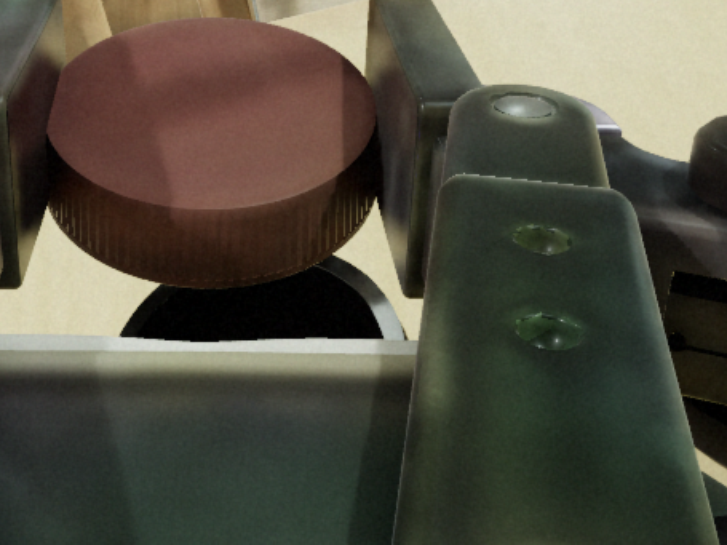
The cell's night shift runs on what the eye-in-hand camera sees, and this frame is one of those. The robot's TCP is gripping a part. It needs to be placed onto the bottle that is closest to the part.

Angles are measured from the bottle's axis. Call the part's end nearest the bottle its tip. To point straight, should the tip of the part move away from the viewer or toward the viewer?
away
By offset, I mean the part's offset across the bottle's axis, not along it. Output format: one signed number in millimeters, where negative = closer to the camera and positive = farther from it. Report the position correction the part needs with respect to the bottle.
-22.6
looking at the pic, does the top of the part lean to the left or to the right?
right
